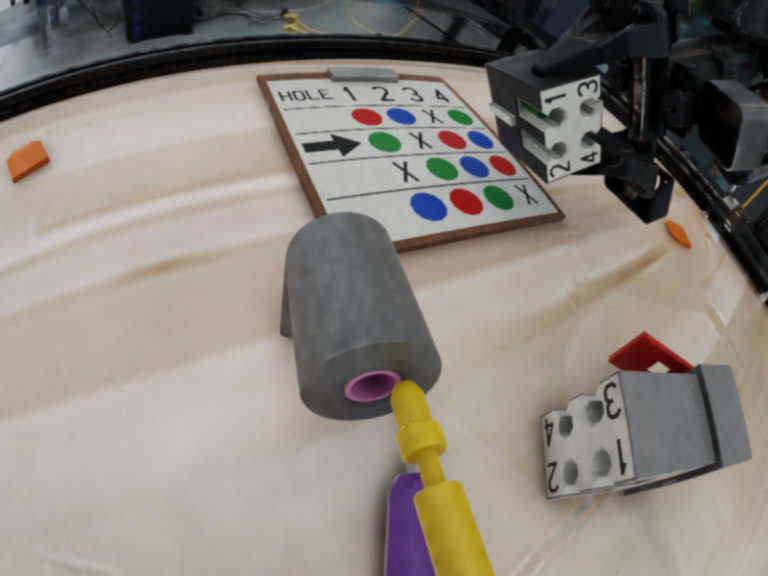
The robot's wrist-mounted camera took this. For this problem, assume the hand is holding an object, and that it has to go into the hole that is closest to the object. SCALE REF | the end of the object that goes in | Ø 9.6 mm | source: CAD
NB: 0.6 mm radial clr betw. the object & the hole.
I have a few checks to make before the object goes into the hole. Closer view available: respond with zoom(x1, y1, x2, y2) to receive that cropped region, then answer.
zoom(270, 316, 530, 576)
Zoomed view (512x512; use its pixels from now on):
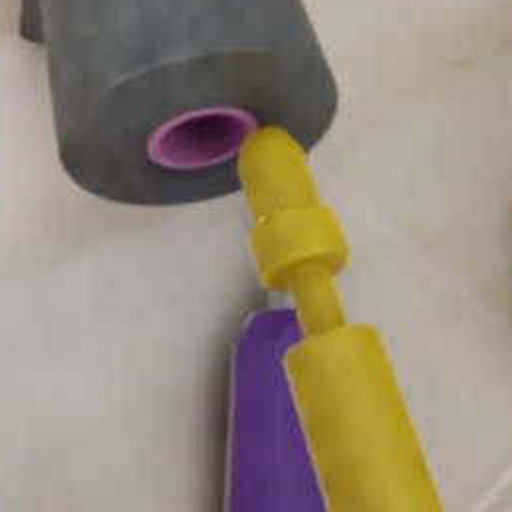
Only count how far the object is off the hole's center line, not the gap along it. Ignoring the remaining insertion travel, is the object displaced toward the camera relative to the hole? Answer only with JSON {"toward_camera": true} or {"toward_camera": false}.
{"toward_camera": true}
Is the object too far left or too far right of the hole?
right
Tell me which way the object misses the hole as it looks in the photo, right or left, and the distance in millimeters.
Right, 6.7 millimeters
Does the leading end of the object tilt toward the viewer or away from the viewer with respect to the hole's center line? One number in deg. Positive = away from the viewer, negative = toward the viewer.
5
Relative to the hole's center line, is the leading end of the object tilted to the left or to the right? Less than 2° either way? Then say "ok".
ok
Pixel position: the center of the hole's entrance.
[202, 139]
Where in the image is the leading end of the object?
[263, 139]
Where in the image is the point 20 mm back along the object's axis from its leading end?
[313, 294]
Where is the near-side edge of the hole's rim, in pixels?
[194, 117]
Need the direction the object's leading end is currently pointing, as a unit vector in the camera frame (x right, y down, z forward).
[-0.22, -0.63, 0.75]
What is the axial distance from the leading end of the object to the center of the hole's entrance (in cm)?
0.27
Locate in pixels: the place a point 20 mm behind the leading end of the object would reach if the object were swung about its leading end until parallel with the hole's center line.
[315, 299]
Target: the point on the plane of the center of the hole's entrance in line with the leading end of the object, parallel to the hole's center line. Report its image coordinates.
[257, 120]
